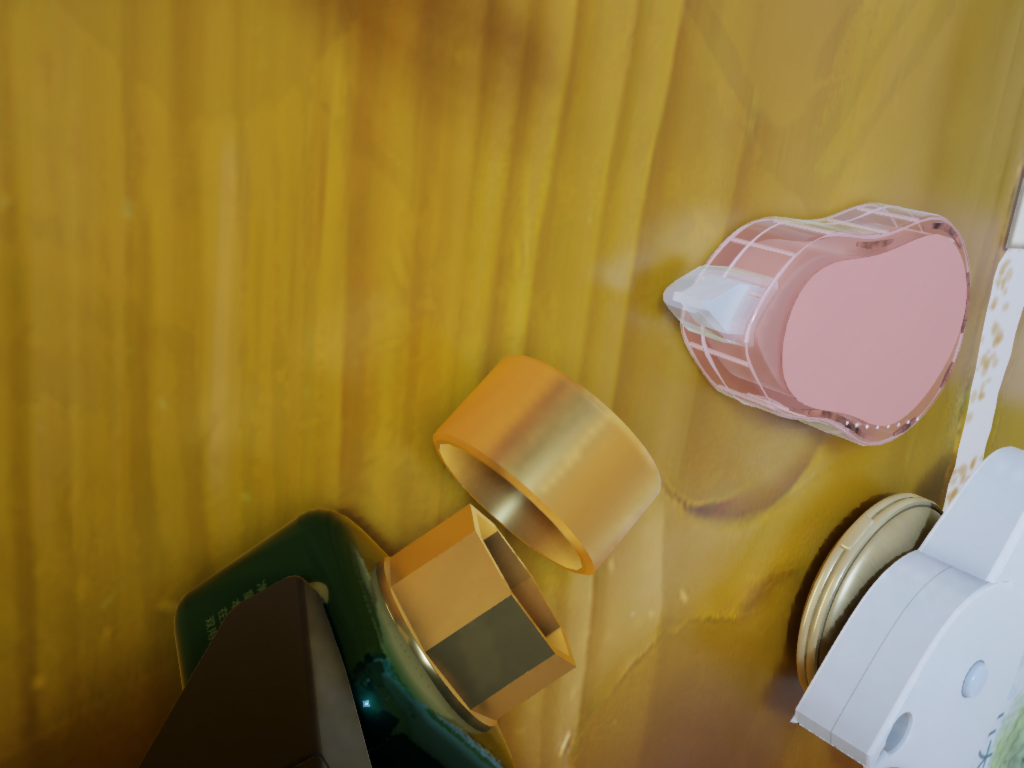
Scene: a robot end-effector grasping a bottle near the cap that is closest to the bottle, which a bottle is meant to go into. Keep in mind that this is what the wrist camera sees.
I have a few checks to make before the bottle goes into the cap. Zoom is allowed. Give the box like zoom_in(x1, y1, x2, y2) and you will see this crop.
zoom_in(260, 148, 880, 768)
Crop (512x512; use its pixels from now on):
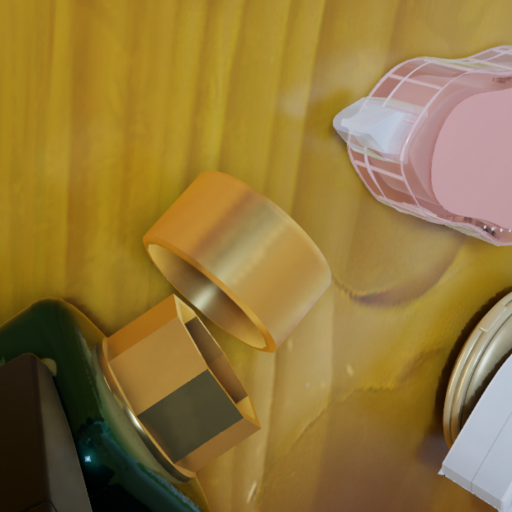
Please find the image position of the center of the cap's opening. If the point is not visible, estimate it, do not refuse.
[205, 297]
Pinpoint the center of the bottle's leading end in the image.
[218, 358]
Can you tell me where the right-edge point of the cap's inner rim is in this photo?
[264, 348]
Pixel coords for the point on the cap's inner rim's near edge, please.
[214, 283]
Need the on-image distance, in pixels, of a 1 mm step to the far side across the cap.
1.1
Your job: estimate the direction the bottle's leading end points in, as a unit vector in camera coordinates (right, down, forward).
[0.82, -0.57, -0.02]
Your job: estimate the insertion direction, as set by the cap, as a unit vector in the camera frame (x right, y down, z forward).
[0.64, -0.71, 0.28]
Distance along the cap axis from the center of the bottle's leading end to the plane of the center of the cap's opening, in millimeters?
8.1 mm
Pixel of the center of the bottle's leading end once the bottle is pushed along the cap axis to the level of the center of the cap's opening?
[250, 321]
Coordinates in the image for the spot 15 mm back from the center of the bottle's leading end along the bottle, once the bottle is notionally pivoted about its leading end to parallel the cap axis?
[157, 432]
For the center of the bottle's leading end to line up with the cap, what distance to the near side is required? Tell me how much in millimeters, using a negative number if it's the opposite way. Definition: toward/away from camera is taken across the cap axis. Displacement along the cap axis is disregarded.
-9.5
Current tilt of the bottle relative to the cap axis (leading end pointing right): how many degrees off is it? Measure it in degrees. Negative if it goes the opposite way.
15.0
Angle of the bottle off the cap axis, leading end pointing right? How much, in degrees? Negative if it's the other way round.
15.0
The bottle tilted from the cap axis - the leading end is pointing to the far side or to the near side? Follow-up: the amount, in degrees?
15.9° to the near side
